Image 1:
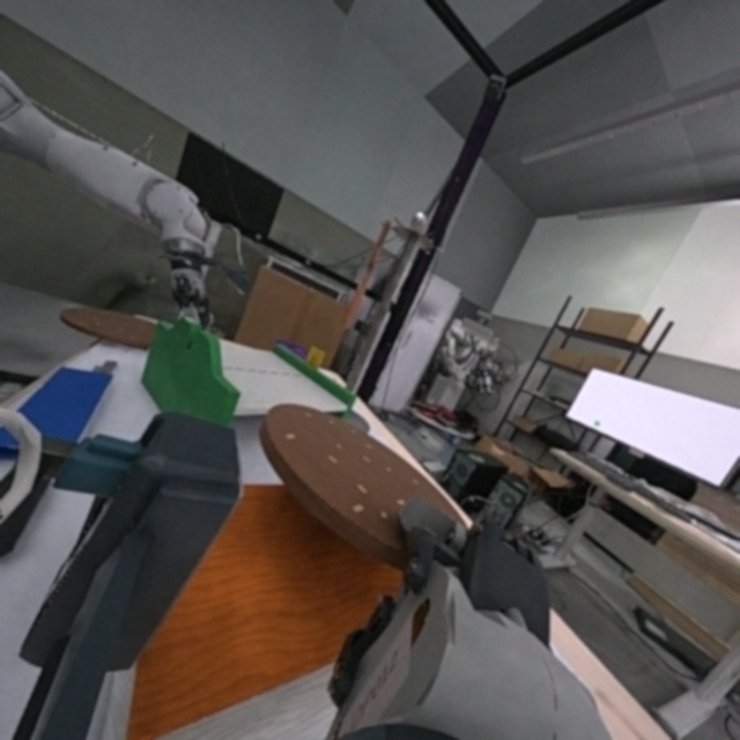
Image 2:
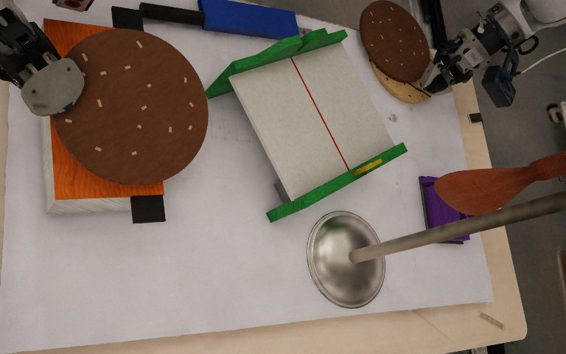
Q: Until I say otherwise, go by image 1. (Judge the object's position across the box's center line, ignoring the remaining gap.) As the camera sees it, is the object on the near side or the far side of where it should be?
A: the far side
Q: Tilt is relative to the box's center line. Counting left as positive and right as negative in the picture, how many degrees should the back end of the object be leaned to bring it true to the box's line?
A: 7.0°
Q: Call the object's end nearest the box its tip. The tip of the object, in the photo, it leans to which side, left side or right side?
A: left
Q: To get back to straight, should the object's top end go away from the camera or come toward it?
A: Toward
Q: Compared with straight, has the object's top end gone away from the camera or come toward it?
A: Away
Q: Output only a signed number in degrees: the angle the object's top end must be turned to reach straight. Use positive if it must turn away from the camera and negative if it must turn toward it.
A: -9.4
